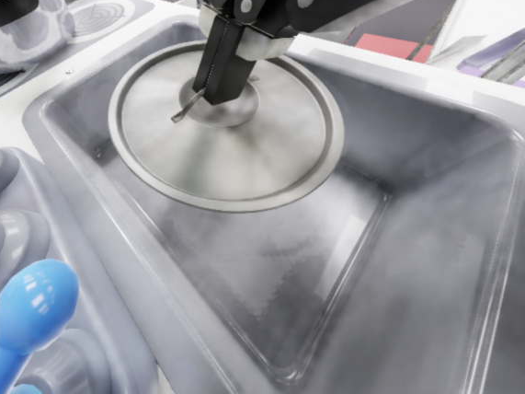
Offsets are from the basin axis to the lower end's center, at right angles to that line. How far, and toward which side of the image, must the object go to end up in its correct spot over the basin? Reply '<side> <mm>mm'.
left 2.3mm

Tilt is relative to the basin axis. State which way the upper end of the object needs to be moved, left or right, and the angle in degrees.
Left, 7 degrees
